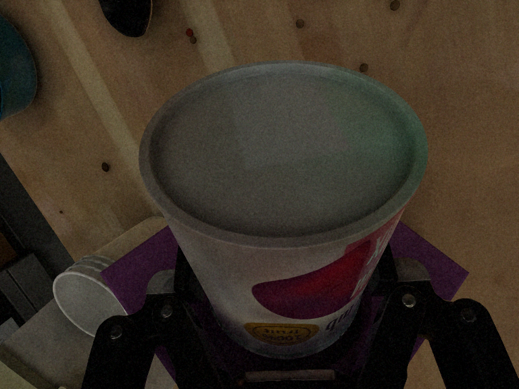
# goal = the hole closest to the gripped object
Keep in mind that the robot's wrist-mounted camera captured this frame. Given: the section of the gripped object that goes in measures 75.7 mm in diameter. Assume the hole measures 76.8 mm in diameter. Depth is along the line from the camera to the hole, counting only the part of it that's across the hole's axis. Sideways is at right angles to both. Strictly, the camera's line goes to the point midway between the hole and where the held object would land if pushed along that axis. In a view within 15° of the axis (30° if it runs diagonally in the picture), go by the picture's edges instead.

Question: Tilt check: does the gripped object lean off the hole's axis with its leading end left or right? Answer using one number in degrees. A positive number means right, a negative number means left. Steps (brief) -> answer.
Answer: Leading end at (282, 276)
50 mm back along its center line: (281, 217)
If it were straight, that would be at (297, 228)
The difference has a component of 19.6 px left
At about 2.69 px/mm, that's 19.6 / 2.69 = 7.3 mm
Its rear end leans asin(7.3 / 50) = 8° that way, so its leading end points right
So: 8

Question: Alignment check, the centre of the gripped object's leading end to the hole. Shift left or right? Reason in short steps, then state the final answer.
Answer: Leading end at (282, 276), hole at (301, 288)
Gap along the axis ≈ 16.9 mm
Pushed straight in, it lands at (279, 287)
Its miss has a component of 21.2 px left
Scale that way ≈ 1.88 px/mm
Offset = 21.2 / 1.88 = 11.3 mm
So: Right

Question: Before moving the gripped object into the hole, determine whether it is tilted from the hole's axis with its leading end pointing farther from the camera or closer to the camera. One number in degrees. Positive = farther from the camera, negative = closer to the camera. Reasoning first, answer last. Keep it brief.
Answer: Leading end at (282, 276)
50 mm back along its center line: (281, 217)
If it were straight, that would be at (297, 228)
The difference has a component of 4.7 px farther from the camera
At about 2.32 px/mm, that's 4.7 / 2.32 = 2.0 mm
Its rear end leans asin(2.0 / 50) = 2° that way, so its leading end points closer to the camera
So: -2

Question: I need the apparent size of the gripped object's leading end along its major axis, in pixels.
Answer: 154 px

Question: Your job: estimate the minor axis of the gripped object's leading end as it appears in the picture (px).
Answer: 144 px

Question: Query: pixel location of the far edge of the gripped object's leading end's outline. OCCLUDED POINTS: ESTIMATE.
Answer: (307, 218)

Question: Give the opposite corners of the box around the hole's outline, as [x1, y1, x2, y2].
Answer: [230, 226, 372, 368]

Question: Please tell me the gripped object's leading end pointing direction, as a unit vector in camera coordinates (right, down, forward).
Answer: [0.07, 0.64, 0.76]

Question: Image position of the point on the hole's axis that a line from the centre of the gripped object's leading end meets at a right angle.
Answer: (306, 277)
